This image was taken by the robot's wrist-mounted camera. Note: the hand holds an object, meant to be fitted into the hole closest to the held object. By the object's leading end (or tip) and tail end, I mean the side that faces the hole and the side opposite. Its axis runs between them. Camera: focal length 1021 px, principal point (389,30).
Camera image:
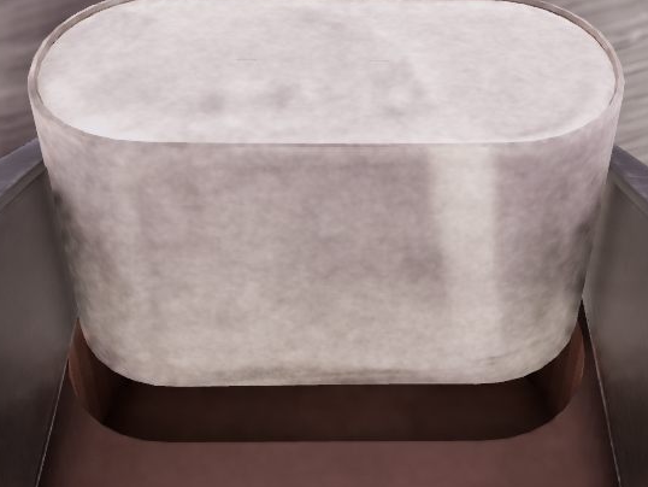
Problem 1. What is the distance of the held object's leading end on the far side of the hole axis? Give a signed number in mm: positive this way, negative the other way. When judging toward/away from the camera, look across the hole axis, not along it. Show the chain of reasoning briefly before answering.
Leading end at (331,295), hole at (329,335)
Gap along the axis ≈ 5.2 mm
Pushed straight in, it lands at (331,318)
Its miss has a component of 16.2 px further from the camera
Scale that way ≈ 5.44 px/mm
Offset = 16.2 / 5.44 = 3.0 mm
Final answer: 3.0
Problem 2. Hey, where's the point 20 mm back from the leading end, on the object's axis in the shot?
(330,195)
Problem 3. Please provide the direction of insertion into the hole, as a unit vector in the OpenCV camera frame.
[-0.03, 0.82, 0.56]
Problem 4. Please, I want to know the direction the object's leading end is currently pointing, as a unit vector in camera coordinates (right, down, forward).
[-0.03, 0.82, 0.57]
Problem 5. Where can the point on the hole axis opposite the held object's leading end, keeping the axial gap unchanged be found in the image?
(329,311)
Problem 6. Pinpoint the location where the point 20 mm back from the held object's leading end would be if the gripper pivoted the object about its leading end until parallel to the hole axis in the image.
(331,194)
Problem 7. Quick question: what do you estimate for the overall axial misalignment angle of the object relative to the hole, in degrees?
0 degrees
